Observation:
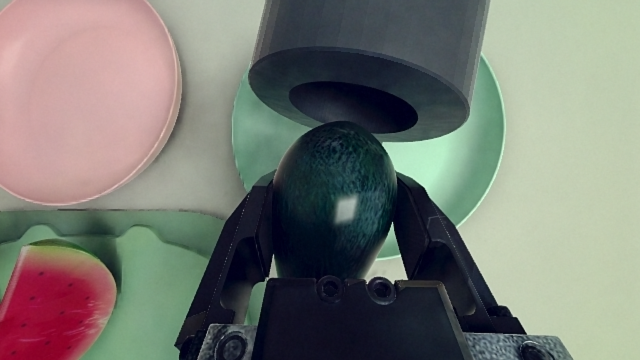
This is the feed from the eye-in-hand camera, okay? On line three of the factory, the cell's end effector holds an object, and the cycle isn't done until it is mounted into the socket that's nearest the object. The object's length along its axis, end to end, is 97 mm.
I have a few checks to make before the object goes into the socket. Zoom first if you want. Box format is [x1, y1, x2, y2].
[150, 20, 450, 320]
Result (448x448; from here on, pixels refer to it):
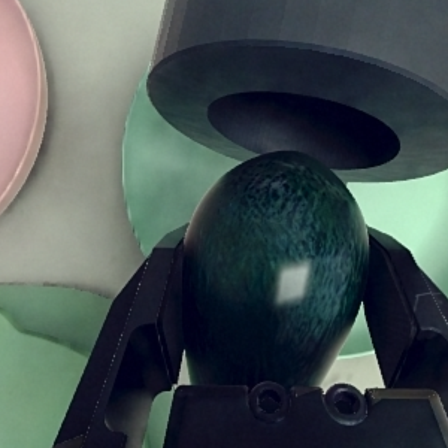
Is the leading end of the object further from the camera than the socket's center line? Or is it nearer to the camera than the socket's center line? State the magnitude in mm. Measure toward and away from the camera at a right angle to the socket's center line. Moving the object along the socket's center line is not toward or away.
5.3 mm further
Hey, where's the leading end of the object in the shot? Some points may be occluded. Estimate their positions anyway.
[296, 153]
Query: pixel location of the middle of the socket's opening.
[300, 139]
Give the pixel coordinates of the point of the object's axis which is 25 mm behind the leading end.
[280, 228]
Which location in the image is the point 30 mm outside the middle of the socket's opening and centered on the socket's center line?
[280, 234]
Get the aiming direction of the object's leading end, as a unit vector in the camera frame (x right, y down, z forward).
[0.21, -0.98, 0.05]
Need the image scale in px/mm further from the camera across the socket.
1.1
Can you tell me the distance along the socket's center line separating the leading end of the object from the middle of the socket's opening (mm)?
2.9
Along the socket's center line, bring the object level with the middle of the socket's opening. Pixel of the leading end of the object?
[298, 144]
